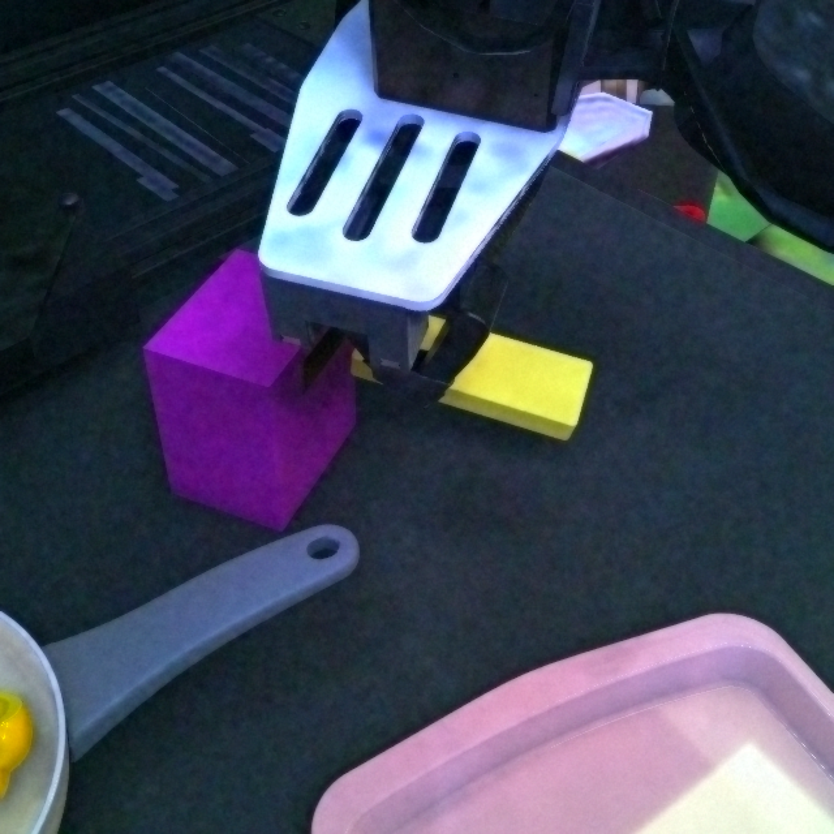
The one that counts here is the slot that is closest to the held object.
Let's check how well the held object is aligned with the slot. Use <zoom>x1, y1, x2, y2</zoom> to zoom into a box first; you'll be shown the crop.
<zoom>210, 120, 690, 600</zoom>
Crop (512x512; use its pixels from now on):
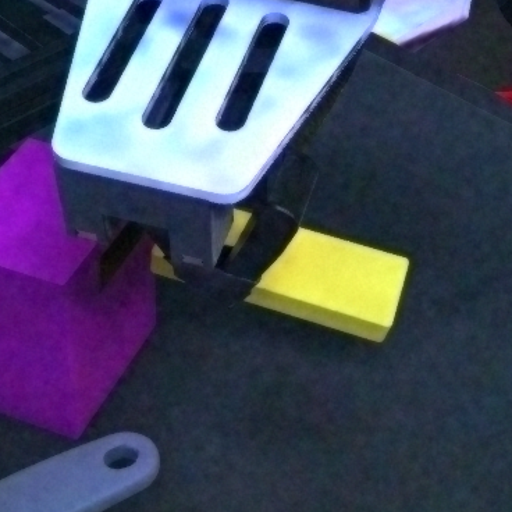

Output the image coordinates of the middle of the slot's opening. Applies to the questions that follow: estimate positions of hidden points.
(121, 247)

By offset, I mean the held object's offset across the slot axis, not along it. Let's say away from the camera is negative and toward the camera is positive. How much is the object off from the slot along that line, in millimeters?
-20 mm

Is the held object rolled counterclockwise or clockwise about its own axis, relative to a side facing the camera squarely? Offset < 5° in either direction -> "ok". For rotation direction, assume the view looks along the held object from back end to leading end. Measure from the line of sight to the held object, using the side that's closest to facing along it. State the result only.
Clockwise

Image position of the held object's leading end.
(163, 231)

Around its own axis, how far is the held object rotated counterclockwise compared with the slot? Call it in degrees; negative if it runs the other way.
12

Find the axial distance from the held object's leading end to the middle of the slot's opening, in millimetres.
4

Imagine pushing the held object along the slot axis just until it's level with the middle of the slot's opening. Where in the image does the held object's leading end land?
(151, 228)

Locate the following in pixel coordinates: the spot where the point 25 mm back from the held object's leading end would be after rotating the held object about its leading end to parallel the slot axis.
(236, 252)

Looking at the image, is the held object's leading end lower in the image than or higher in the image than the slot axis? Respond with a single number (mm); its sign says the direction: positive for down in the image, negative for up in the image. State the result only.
-8

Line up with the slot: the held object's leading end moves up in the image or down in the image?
Down

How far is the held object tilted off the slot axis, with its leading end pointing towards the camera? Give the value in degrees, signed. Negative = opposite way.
8

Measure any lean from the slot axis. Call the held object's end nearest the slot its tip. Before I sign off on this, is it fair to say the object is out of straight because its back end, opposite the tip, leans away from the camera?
Yes
